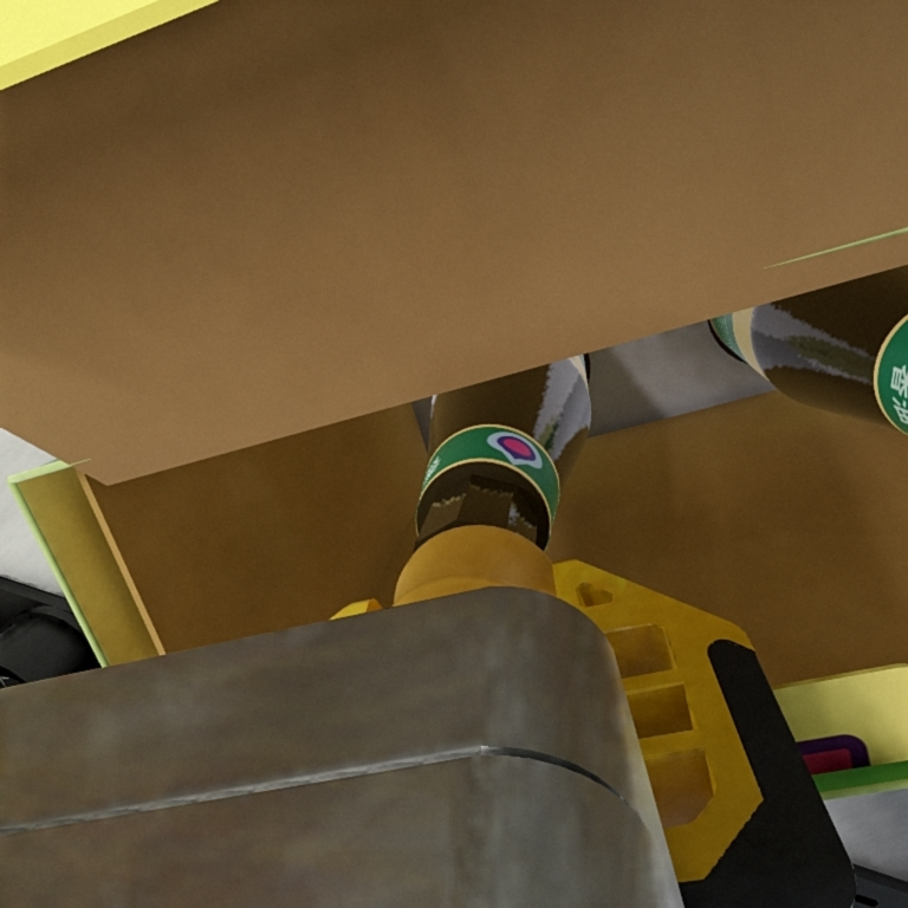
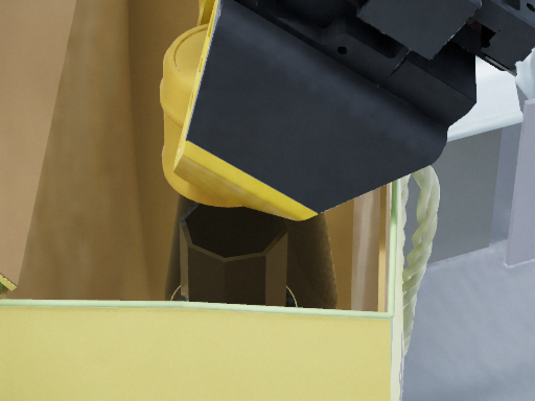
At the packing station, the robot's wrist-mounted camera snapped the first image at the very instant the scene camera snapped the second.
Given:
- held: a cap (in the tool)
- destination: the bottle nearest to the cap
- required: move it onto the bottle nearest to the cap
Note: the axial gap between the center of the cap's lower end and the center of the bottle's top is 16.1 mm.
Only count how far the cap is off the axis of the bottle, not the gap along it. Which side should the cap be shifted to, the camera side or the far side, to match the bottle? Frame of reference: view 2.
The camera side, 5 mm.
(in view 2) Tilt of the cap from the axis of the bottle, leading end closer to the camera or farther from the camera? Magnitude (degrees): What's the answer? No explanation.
1° closer
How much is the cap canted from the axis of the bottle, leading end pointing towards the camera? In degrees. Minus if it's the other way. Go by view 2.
1
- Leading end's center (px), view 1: (481, 603)
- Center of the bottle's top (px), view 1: (468, 580)
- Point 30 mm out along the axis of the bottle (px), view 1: (449, 651)
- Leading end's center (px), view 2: (228, 164)
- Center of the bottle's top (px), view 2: (233, 224)
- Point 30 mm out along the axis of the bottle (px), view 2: (232, 134)
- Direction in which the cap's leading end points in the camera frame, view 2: [-0.01, 0.76, 0.65]
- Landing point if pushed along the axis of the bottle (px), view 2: (229, 211)
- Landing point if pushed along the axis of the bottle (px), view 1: (488, 569)
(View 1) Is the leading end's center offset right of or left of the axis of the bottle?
Right
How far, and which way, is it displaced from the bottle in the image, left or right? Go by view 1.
4 mm right
